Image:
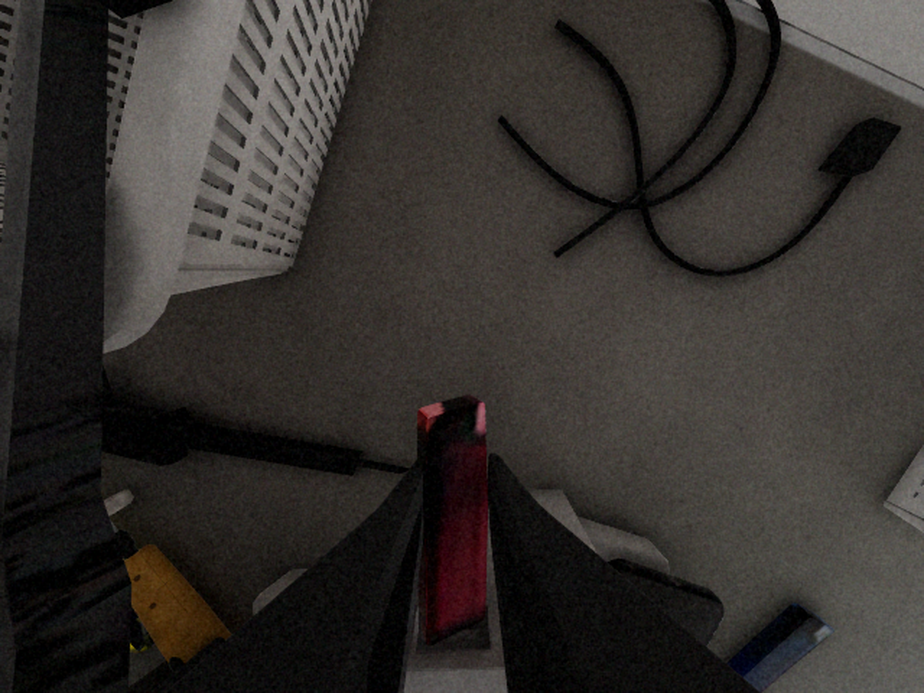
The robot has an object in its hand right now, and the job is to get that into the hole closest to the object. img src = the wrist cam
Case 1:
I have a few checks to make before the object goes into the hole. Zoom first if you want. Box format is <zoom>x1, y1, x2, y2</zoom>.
<zoom>260, 383, 570, 693</zoom>
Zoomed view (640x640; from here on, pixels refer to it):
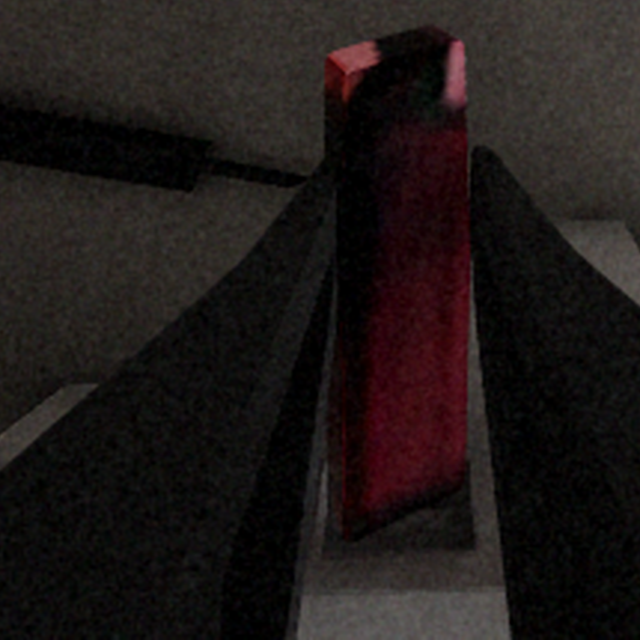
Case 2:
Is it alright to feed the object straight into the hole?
Not yet. Turn the object 25 degrees clockwise, as seen from its tail end. Then push it straight in.
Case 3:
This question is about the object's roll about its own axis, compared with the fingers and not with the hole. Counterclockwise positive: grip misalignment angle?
+24°
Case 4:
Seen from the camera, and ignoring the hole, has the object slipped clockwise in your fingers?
No
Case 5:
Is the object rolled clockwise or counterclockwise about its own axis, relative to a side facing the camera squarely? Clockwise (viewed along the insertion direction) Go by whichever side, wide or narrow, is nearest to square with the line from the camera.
Counterclockwise
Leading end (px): [396, 492]
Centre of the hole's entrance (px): [397, 503]
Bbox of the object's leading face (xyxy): [326, 441, 465, 551]
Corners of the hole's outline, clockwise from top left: [324, 461], [472, 459], [480, 551], [311, 553]
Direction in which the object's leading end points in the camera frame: [0.01, 0.99, 0.14]
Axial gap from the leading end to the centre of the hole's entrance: 5 mm
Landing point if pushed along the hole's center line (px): [396, 514]
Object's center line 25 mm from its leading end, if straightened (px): [393, 365]
